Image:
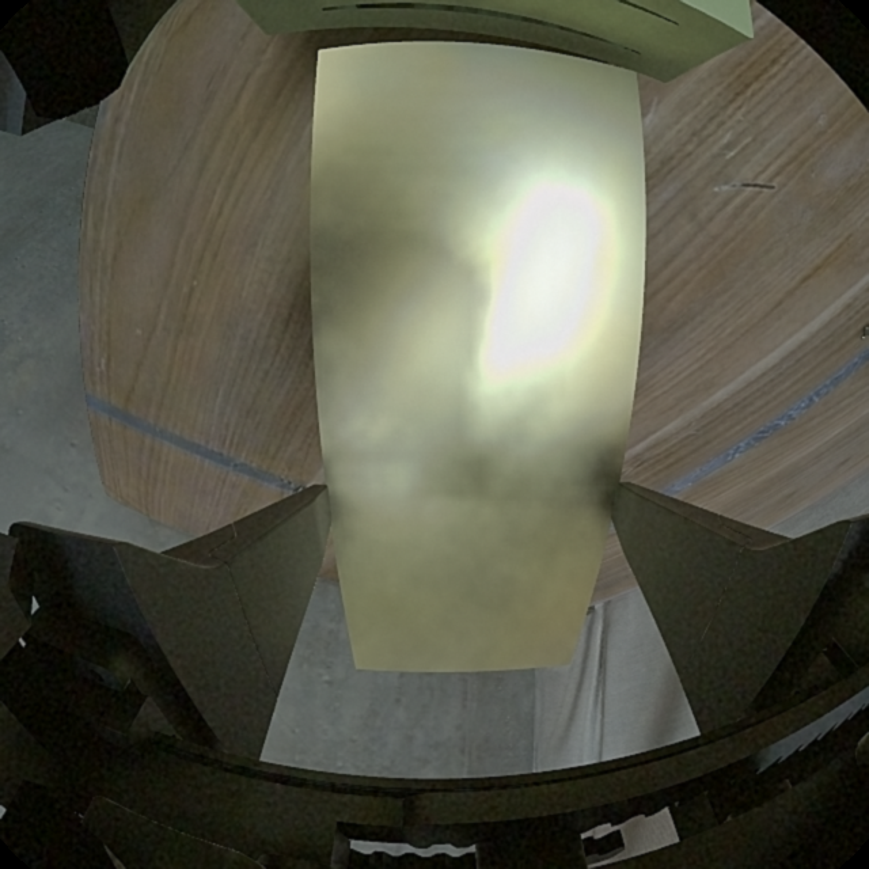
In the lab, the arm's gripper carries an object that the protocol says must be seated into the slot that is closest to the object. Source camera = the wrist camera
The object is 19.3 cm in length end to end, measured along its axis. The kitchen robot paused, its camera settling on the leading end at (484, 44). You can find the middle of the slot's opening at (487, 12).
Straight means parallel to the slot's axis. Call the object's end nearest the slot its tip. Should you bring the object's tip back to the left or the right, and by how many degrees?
The right, 6°

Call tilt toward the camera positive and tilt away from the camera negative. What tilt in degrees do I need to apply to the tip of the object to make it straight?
+5°

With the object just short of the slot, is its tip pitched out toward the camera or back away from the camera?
Back away from the camera

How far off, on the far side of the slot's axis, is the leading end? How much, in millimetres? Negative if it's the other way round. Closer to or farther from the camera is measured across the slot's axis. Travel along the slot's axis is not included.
0.7

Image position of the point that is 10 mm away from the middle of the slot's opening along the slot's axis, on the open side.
(484, 41)

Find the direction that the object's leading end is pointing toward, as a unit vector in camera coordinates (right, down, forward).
[0.00, -0.94, -0.35]

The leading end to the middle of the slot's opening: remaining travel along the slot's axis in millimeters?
10.3 mm

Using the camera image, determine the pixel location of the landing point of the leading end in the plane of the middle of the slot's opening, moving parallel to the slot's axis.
(487, 13)

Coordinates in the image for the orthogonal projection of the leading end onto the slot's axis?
(484, 42)
